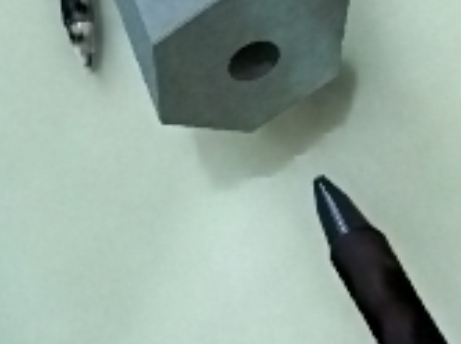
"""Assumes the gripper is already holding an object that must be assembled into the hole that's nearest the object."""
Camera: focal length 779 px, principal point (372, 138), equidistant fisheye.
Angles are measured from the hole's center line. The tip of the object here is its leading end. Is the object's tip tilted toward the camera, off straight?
Yes.

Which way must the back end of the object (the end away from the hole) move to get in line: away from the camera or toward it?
Toward it

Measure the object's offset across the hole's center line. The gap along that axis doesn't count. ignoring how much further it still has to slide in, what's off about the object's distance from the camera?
it's too far

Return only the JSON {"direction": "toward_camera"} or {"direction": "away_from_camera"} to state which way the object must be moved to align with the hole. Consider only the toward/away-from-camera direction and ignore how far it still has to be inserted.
{"direction": "toward_camera"}
